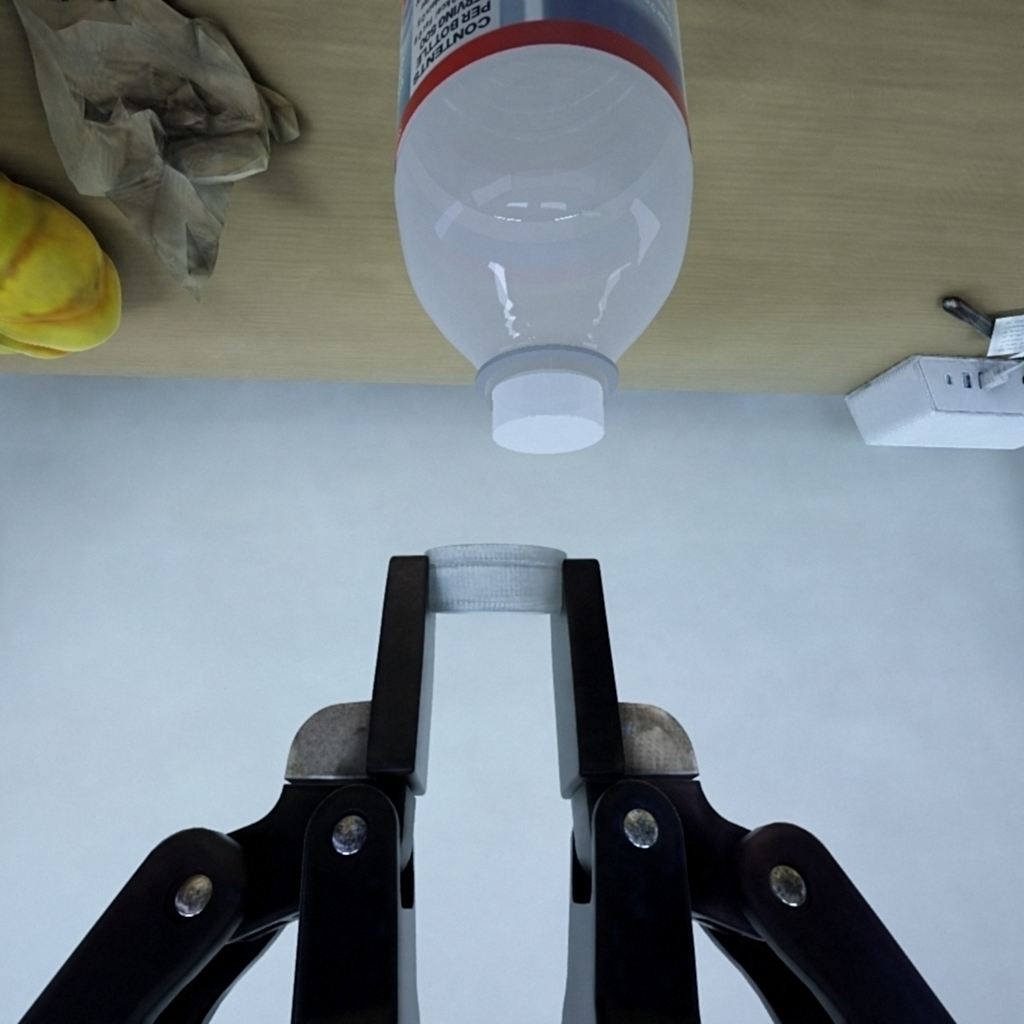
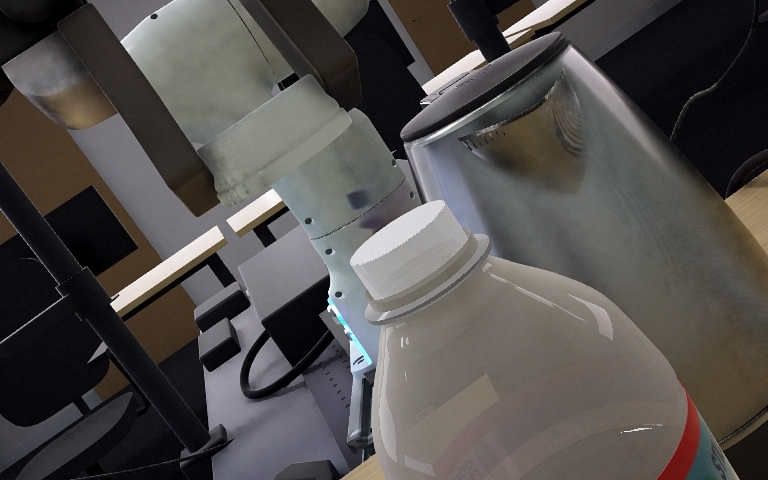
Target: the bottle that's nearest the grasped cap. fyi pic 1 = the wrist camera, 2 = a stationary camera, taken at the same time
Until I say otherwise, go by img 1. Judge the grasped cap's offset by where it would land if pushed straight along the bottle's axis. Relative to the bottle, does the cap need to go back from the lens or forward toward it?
Forward toward the lens, 3.9 mm.

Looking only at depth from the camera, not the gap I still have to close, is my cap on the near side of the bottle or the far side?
It's on the far side.

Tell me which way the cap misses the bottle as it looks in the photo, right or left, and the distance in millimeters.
Left, 10.7 millimeters

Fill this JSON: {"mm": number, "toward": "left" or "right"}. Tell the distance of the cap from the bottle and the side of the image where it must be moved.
{"mm": 10.7, "toward": "right"}
